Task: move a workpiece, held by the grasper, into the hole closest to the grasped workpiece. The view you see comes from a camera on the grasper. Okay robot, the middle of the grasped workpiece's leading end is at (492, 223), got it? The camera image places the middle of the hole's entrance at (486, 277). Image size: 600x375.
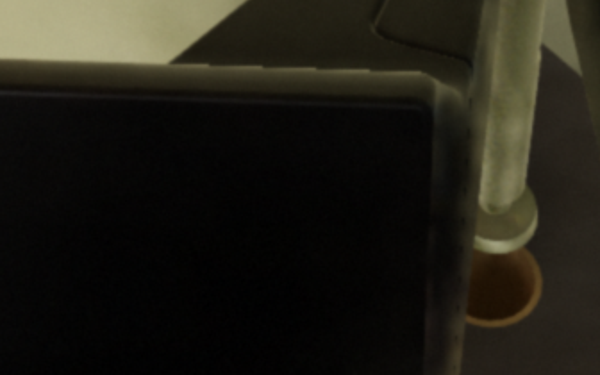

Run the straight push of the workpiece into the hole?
Not yet. Tilt the workpiece's rear end 5° further from the camera, pivoting on its leading end. Shift the workpiece 2 mm further from the camera. Then guide it straight in.
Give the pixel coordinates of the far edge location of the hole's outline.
(490, 236)
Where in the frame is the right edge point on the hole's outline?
(535, 284)
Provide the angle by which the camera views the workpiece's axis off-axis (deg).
34
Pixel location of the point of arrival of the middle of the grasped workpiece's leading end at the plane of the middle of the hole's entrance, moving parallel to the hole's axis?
(487, 287)
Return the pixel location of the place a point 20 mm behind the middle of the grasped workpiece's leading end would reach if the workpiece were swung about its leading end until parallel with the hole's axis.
(502, 106)
